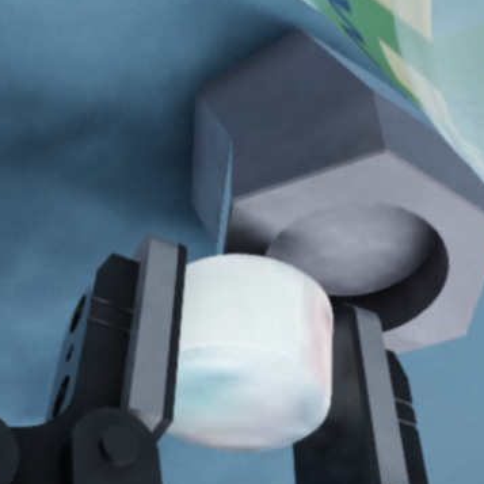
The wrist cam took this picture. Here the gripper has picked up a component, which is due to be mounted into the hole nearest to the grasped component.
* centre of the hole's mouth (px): (354, 272)
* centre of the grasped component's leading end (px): (243, 307)
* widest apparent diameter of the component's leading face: 177 px
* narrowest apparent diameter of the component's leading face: 108 px
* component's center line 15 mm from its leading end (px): (238, 381)
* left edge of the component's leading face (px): (156, 308)
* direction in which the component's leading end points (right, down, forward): [0.08, -0.65, 0.76]
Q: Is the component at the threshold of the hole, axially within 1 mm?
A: no
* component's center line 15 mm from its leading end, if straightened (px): (243, 374)
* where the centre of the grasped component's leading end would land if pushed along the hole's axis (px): (243, 260)
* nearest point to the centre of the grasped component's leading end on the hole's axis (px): (361, 320)
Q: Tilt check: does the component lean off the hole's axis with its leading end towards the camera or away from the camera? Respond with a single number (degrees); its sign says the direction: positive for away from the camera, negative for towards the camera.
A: -7
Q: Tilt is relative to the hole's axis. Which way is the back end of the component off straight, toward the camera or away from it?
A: Away from the camera, by 7°.
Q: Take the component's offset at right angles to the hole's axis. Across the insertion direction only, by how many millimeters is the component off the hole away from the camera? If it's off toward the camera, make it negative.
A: -4.8 mm
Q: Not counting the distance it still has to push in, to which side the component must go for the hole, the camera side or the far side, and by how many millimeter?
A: To the far side, 4.8 mm.
